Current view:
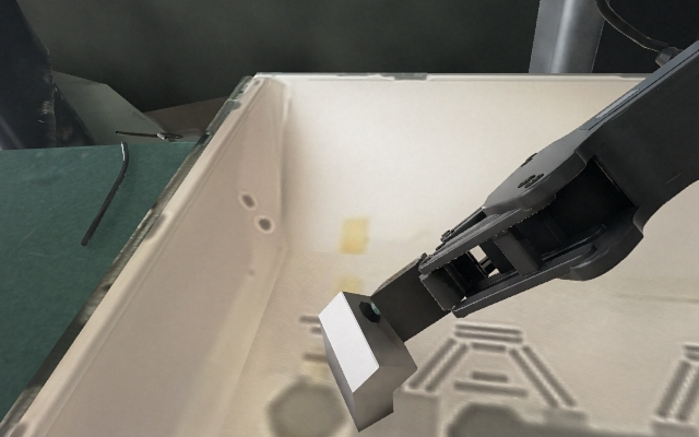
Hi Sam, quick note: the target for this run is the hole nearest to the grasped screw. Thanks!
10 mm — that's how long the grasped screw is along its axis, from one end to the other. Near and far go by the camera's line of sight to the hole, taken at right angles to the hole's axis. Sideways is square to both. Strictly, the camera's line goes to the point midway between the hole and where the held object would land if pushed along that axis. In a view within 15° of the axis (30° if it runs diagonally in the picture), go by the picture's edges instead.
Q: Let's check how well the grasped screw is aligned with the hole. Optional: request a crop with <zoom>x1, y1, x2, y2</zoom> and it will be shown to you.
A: <zoom>310, 260, 420, 370</zoom>
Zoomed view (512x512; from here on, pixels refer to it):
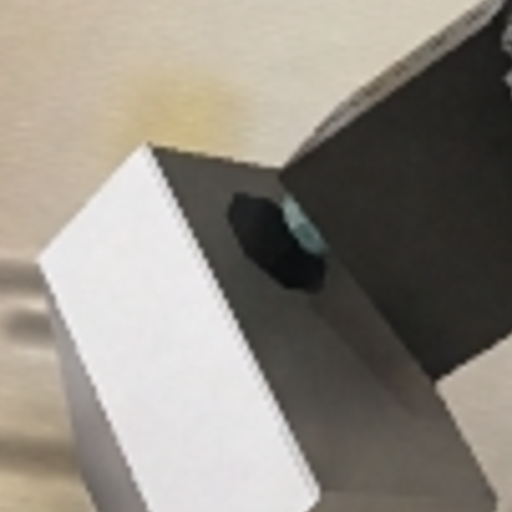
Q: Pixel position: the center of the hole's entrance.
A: [277, 242]
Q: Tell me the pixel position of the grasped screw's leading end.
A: [297, 228]
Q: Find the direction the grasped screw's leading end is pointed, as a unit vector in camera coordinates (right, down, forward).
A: [-0.80, 0.52, 0.30]
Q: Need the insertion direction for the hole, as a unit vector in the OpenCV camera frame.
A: [-0.60, 0.71, 0.38]
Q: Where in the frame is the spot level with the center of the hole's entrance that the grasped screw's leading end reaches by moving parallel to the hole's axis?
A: [279, 247]
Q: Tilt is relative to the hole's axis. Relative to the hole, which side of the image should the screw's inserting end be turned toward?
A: Right
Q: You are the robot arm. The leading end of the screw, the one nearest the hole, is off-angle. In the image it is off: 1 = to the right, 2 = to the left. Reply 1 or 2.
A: 2
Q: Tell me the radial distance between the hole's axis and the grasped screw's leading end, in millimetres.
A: 0
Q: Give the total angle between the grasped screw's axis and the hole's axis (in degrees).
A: 16.3
